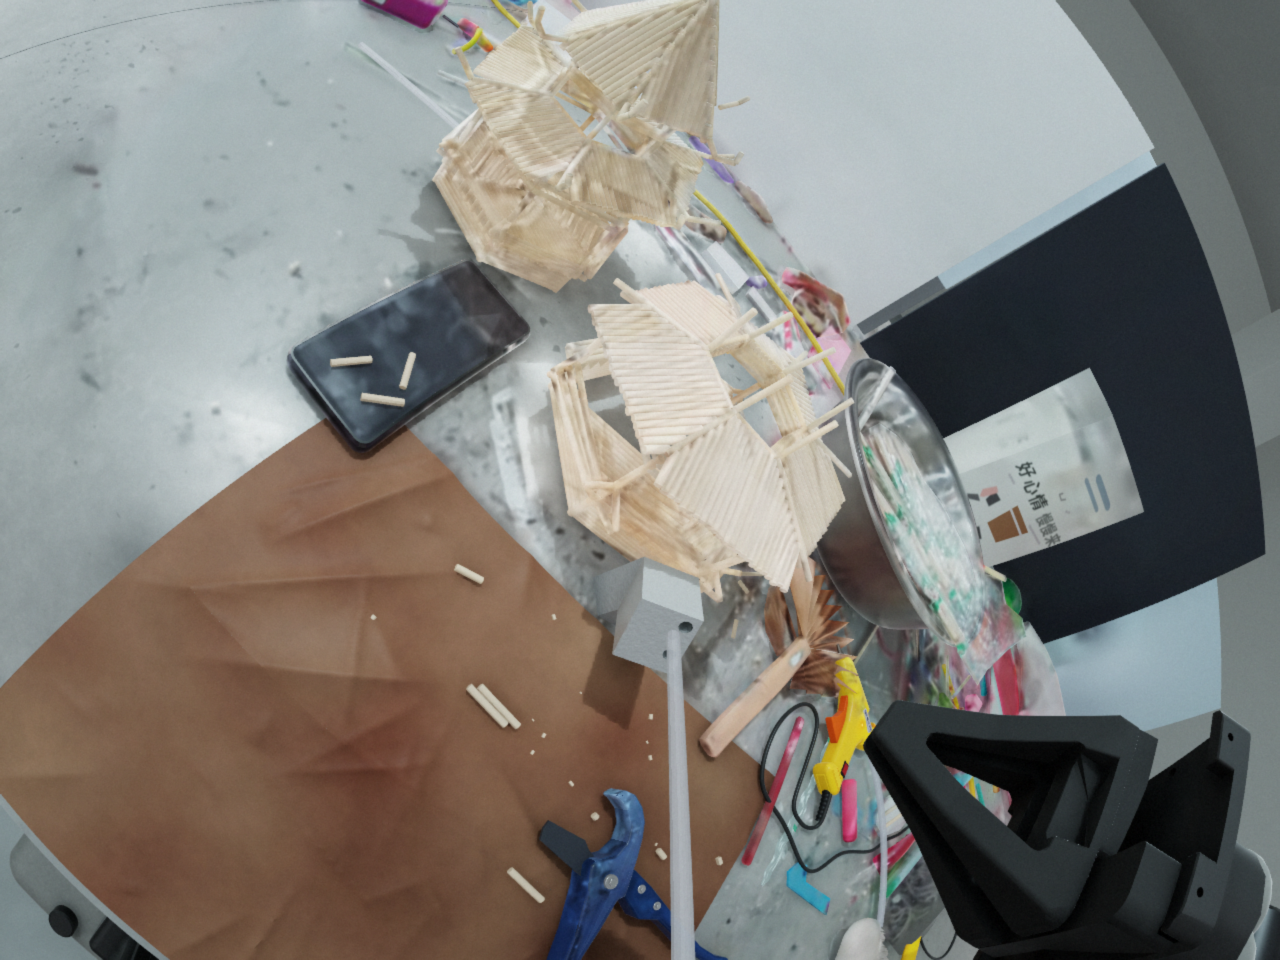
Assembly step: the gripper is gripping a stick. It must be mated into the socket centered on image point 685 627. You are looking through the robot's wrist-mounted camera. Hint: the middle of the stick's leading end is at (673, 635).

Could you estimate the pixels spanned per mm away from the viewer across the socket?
1.5

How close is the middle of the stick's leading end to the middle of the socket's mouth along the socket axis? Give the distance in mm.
11 mm

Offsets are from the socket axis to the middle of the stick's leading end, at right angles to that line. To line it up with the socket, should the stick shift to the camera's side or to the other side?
the other side

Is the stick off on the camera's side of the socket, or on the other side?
the camera's side

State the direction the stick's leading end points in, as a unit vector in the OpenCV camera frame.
[0.03, -0.35, 0.94]

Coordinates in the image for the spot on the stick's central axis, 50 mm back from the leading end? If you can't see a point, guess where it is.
(675, 700)

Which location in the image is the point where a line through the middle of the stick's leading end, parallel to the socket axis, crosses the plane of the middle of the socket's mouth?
(672, 622)

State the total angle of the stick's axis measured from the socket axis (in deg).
0°
